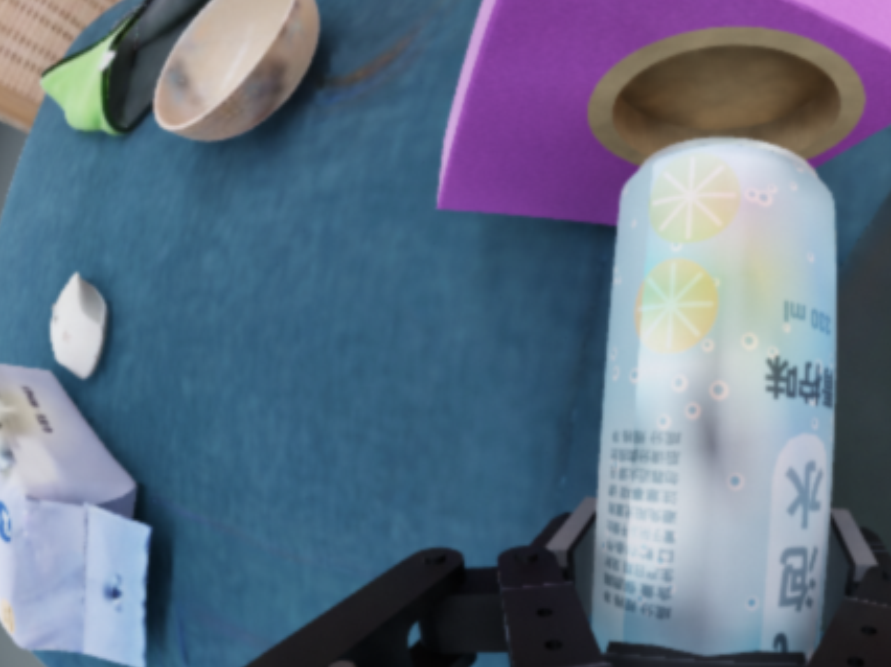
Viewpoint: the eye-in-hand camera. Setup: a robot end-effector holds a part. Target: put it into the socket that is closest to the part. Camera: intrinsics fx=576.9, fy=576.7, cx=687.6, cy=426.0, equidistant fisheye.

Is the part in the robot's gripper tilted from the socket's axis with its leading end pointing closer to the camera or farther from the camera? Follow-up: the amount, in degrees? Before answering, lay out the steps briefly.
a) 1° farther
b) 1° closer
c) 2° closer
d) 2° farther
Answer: If it were straight, the part would be seen about 64° from end-on
It's seen about 62° from end-on
Its back end leans 64 - 62 = 2° closer to the camera, so its leading end points farther from the camera
=> d
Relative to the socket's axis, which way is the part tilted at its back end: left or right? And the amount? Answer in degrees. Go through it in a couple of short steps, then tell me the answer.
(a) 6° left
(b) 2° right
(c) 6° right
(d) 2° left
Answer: Leading end at [728, 183]
50 mm back along its center line: [718, 368]
If it were straight, that would be at [740, 369]
The difference has a component of 21.1 px left
At about 4.09 px/mm, that's 21.1 / 4.09 = 5.2 mm
Its back end leans asin(5.2 / 50) = 6° that way, so its leading end points right
=> a
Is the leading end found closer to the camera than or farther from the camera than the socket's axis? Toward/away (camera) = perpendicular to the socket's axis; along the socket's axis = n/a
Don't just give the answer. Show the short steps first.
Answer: Leading end at [728, 183], socket at [726, 115]
Gap along the axis ≈ 19.0 mm
Pushed straight in, it lands at [723, 124]
Its miss has a component of 8.5 px farther from the camera
Scale that way ≈ 1.9 px/mm
Offset = 8.5 / 1.9 = 4.5 mm
=> Farther
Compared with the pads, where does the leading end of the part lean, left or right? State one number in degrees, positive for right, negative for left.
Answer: 1
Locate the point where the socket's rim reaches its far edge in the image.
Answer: [730, 167]
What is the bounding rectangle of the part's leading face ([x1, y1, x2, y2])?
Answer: [636, 135, 820, 220]
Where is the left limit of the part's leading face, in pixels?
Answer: [636, 183]
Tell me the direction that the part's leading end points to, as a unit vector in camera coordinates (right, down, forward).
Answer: [0.06, -1.00, 0.06]
